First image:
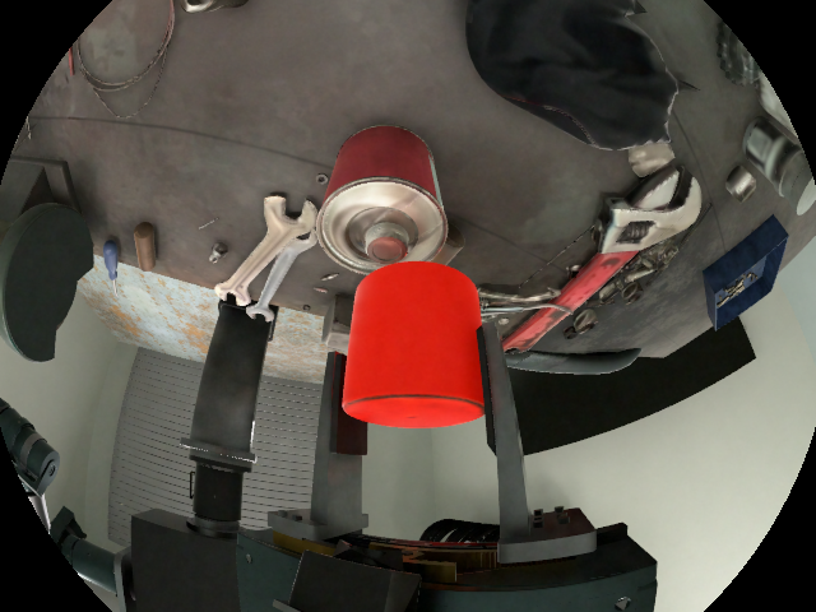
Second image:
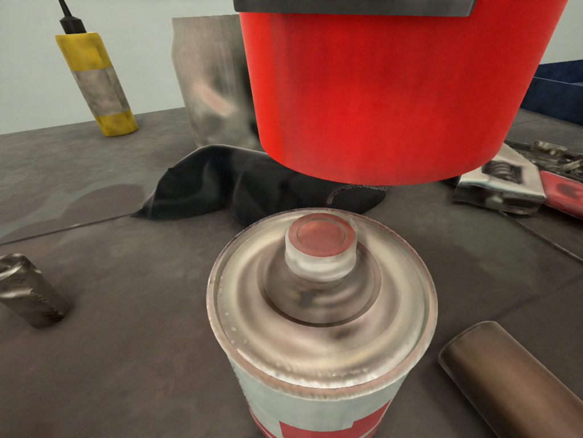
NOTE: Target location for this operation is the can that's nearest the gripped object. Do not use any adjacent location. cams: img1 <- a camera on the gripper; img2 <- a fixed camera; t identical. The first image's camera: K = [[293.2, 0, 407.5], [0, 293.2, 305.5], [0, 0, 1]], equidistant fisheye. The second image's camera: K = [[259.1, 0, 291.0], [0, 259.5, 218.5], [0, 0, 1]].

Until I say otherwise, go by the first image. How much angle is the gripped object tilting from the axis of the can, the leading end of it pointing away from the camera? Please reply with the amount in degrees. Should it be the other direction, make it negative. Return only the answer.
0

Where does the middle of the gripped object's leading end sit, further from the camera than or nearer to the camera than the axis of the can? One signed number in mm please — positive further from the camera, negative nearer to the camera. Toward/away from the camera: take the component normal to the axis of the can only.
+4.2

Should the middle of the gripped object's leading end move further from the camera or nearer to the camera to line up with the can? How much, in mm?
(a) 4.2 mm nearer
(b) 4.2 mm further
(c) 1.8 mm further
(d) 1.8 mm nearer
a

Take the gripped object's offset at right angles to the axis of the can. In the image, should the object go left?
Yes

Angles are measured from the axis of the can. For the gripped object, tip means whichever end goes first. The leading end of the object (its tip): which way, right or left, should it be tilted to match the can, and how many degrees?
Left, 3°

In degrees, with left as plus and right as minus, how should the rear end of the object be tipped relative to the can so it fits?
-3°
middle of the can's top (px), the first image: [386, 251]
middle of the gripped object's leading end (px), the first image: [416, 303]
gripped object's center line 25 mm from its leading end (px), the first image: [416, 353]
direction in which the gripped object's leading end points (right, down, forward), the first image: [0.02, -0.82, 0.57]
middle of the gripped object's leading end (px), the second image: [369, 123]
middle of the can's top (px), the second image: [320, 232]
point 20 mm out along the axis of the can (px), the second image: [322, 174]
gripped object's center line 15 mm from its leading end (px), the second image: [376, 54]
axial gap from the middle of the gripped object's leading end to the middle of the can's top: 29.9 mm
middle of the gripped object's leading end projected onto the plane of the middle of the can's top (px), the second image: [355, 215]
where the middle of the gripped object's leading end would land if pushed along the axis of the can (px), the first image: [413, 255]

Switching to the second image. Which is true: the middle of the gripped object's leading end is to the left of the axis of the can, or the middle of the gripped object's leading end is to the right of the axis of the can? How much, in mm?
10.4 mm right

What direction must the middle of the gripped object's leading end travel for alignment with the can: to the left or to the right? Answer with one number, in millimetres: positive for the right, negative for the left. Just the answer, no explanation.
-10.4
